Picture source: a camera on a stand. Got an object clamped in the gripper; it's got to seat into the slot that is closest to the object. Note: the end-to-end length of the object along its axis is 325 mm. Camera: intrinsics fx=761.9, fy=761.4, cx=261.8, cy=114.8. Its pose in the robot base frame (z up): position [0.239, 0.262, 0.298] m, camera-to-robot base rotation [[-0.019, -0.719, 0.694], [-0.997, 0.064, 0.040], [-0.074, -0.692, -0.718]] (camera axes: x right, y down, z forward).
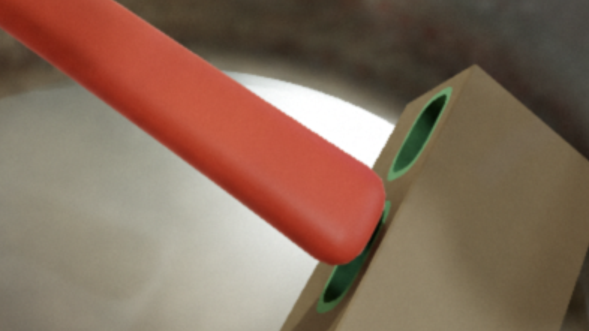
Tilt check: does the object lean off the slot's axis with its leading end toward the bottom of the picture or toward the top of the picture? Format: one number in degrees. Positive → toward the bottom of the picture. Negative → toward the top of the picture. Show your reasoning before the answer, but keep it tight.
Leading end at (370, 230)
50 mm back along its center line: (138, 70)
If it were straight, that would be at (148, 53)
The difference has a component of 19.9 px toward the bottom of the picture
At about 5.79 px/mm, that's 19.9 / 5.79 = 3.4 mm
Its rear end leans asin(3.4 / 50) = 4° that way, so its leading end points toward the top of the picture
=> -4

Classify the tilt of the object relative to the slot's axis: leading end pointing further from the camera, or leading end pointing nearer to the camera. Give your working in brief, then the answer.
If it were straight, the object would be seen about 71° from end-on
It's seen about 76° from end-on
Its rear end leans 76 - 71 = 5° further from the camera, so its leading end points nearer to the camera
=> nearer

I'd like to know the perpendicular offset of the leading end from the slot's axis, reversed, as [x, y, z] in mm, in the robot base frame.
[0.8, 4.4, -6.0]

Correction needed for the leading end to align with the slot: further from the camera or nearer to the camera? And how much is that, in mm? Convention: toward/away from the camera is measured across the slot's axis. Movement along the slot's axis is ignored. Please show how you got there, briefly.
Leading end at (370, 230), slot at (354, 254)
Gap along the axis ≈ 2.3 mm
Pushed straight in, it lands at (379, 238)
Its miss has a component of 10.0 px nearer to the camera
Scale that way ≈ 1.86 px/mm
Offset = 10.0 / 1.86 = 5.4 mm
=> further, 5.4 mm

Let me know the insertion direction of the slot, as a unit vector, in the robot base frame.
[-0.38, -0.72, -0.58]

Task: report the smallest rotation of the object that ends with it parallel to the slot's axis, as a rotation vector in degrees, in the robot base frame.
[6, -3, 0]

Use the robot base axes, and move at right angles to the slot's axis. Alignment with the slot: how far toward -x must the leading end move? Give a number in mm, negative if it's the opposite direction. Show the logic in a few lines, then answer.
Move toward the bottom of the picture ≈ 5.2 mm, along [-0.58, 0.67, -0.46]
Move further from the camera ≈ 5.4 mm, along [0.72, 0.17, -0.67]
x: 5.2 × -0.58 + 5.4 × 0.72 = 0.9 mm
=> -0.9
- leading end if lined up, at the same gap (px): (345, 247)
